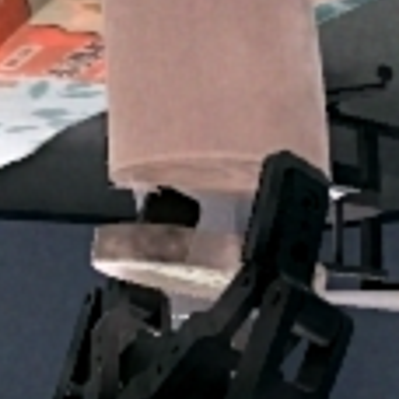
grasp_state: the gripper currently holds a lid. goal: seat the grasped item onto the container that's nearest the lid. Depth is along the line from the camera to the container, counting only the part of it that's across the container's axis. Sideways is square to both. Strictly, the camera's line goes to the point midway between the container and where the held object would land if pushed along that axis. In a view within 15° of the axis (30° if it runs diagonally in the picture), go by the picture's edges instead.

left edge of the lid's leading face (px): [96, 234]
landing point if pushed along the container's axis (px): [209, 172]
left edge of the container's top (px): [113, 172]
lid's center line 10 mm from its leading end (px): [207, 280]
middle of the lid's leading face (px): [211, 252]
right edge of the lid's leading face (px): [326, 274]
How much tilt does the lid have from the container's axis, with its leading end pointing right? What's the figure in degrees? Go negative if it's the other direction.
7.8
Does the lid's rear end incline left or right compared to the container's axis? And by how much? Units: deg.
left, 7.8°
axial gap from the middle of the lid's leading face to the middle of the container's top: 28 mm
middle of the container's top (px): [219, 173]
